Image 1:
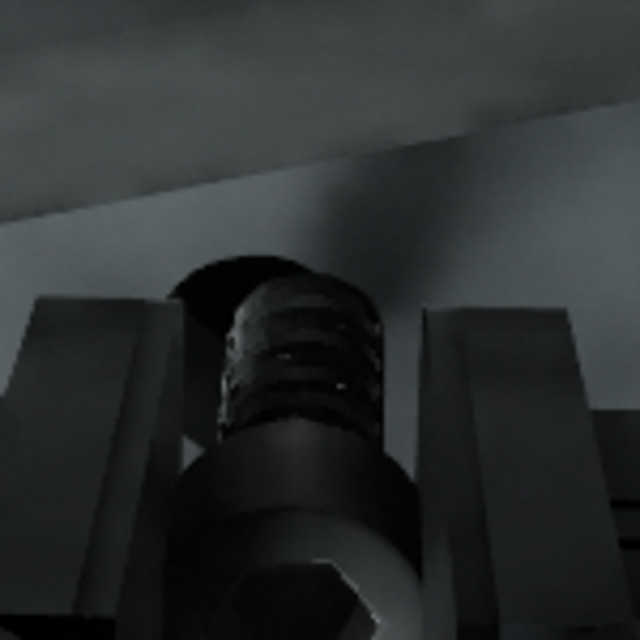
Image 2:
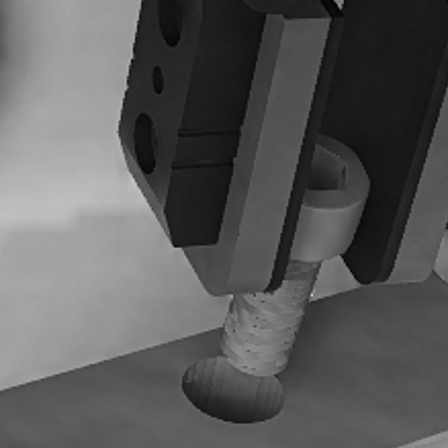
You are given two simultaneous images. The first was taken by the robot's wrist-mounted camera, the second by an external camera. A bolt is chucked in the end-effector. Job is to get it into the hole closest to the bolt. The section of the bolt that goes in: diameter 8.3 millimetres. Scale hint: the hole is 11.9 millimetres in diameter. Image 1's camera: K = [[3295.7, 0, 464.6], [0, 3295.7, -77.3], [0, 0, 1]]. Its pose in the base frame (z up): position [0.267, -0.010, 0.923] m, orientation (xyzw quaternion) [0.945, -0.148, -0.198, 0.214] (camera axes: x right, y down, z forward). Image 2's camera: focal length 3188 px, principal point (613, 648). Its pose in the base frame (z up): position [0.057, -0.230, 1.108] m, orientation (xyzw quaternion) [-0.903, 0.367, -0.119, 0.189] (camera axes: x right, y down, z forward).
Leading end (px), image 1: (306, 338)
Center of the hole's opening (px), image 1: (256, 359)
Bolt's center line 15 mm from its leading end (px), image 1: (298, 481)
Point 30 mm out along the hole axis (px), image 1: (220, 595)
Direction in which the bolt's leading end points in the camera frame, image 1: [-0.02, -0.35, 0.94]
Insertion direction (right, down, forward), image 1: [-0.01, -0.23, 0.97]
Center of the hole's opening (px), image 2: (234, 389)
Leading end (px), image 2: (253, 350)
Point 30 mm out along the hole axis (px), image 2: (280, 175)
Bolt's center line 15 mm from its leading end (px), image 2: (284, 256)
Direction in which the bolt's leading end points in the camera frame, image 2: [-0.31, 0.63, 0.71]
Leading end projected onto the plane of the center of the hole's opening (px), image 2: (248, 373)
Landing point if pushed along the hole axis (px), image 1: (309, 316)
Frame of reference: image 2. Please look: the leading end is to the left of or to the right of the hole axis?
Right
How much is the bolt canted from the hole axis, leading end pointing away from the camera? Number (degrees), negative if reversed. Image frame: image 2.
6
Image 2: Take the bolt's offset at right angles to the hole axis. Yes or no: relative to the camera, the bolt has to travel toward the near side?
Yes
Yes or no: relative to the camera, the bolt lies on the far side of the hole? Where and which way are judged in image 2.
Yes
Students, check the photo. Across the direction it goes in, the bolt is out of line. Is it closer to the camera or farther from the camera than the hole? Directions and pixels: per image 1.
Closer
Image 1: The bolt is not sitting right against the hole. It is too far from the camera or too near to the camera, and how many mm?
Too near to the camera, by 3 mm.
